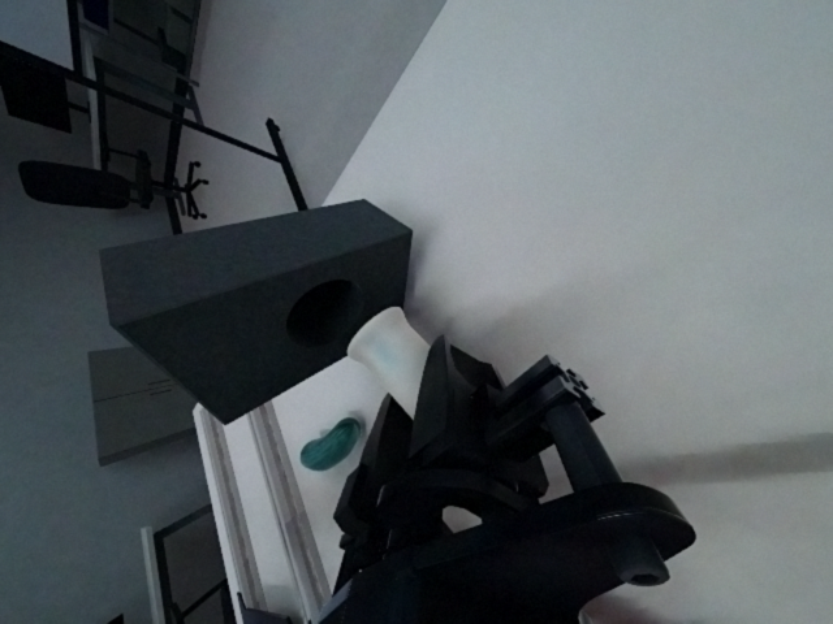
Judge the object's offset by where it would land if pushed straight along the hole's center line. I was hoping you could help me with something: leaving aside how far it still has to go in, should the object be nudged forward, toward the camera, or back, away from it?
forward

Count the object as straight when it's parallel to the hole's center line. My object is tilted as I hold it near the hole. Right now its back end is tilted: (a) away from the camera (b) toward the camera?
a

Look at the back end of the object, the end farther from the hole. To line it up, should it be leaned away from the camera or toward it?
Toward it

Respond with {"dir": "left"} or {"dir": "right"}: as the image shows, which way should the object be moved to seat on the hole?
{"dir": "left"}
